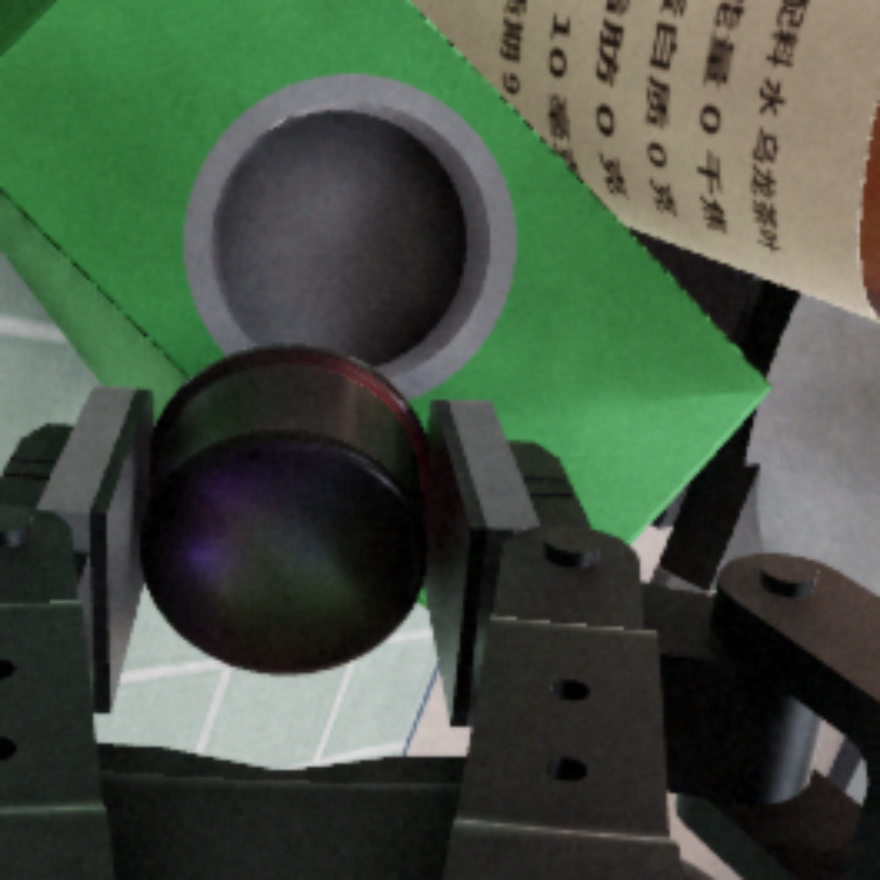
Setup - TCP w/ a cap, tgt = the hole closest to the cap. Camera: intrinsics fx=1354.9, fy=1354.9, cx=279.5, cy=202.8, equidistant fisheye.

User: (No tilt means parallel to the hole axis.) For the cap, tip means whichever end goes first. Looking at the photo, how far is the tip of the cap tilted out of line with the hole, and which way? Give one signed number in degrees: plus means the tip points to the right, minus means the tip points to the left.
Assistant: 8°
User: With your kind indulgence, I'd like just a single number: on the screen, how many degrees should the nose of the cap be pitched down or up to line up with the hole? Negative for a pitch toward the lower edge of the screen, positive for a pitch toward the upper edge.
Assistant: -18°
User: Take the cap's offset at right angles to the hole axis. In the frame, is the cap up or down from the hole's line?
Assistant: It's down from the line in the frame.
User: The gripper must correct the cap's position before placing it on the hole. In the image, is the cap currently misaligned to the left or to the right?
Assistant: To the left
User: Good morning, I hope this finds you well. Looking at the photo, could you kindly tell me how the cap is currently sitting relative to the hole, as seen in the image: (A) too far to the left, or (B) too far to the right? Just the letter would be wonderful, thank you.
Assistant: A
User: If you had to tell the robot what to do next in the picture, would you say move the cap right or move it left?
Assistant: I'd say move it right.
